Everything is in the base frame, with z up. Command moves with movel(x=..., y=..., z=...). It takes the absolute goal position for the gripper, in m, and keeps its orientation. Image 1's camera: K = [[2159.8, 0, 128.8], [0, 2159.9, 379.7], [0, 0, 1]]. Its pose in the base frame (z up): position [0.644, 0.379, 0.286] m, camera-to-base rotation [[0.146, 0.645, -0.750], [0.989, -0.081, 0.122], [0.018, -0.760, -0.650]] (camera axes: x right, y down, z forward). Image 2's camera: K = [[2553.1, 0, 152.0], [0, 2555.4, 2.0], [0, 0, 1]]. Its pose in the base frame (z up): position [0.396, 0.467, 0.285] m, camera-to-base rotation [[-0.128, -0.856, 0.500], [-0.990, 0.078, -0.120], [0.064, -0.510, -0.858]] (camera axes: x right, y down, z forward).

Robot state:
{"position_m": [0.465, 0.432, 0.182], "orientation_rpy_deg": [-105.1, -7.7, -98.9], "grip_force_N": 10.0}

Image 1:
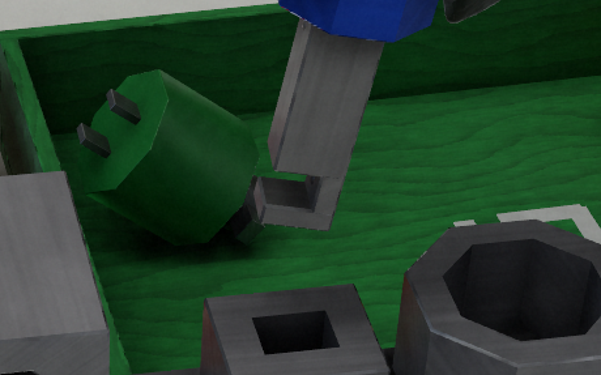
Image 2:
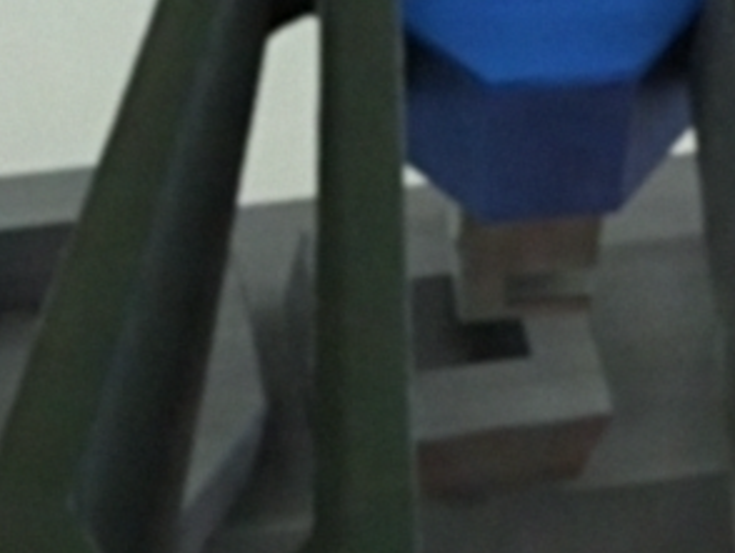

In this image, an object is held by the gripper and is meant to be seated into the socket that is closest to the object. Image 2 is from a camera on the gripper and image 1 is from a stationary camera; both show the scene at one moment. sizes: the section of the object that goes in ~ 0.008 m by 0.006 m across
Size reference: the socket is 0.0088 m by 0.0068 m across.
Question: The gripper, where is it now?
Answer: [0.465, 0.432, 0.182]
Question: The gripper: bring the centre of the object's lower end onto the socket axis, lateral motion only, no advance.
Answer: movel(x=0.468, y=0.433, z=0.182)
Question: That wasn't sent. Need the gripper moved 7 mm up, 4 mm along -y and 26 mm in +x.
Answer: movel(x=0.491, y=0.428, z=0.189)
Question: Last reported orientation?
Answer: [-105.1, -7.7, -98.9]
